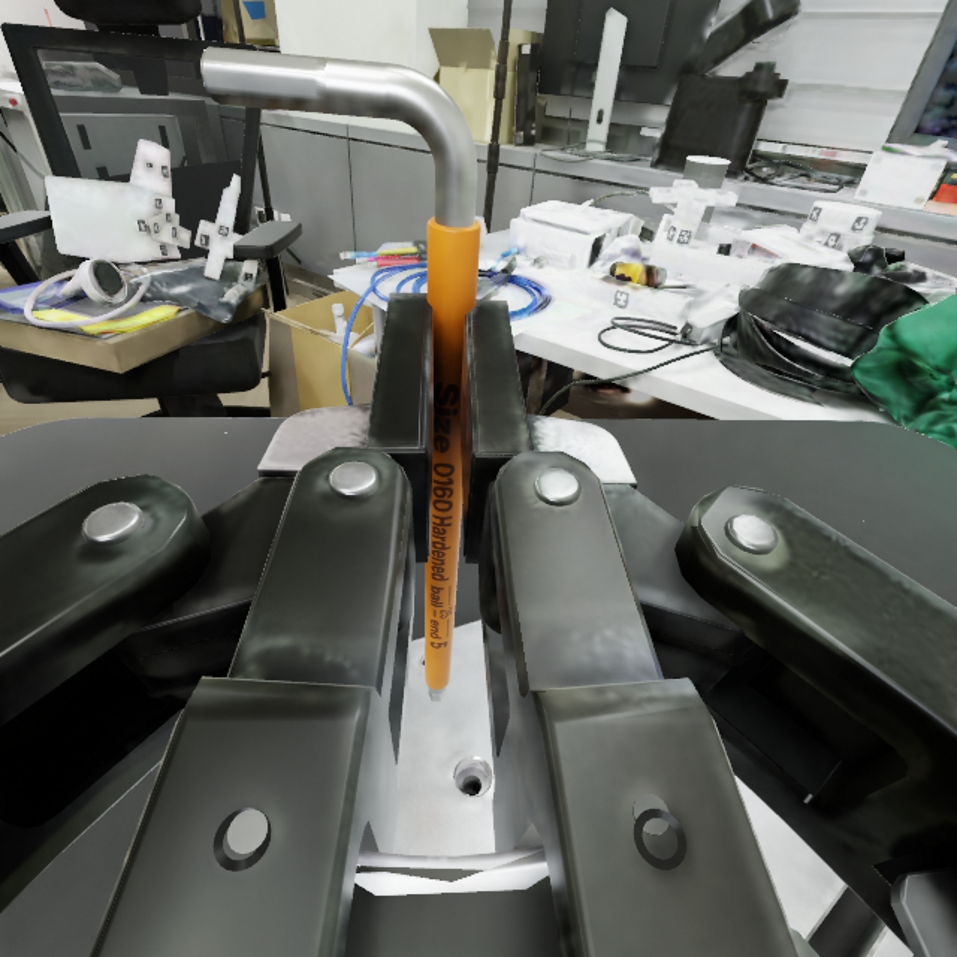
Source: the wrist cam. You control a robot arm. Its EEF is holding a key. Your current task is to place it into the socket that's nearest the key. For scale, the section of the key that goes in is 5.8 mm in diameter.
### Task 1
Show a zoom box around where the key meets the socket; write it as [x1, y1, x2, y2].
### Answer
[340, 660, 540, 860]
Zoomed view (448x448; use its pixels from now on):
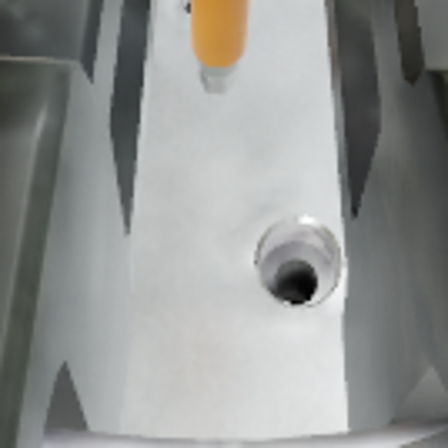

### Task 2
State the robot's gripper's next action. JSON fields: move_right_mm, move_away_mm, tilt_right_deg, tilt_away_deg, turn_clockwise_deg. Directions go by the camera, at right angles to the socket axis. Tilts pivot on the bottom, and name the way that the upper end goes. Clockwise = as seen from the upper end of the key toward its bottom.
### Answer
{"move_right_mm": 13.8, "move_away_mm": -11.1, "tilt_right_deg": 0, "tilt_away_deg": 5, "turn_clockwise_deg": 0}

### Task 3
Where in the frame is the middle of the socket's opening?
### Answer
(299, 260)

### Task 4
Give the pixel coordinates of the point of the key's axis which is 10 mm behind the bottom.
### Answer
(218, 46)

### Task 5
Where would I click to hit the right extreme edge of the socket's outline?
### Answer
(339, 264)

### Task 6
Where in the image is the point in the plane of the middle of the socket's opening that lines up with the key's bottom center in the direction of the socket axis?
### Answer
(213, 179)
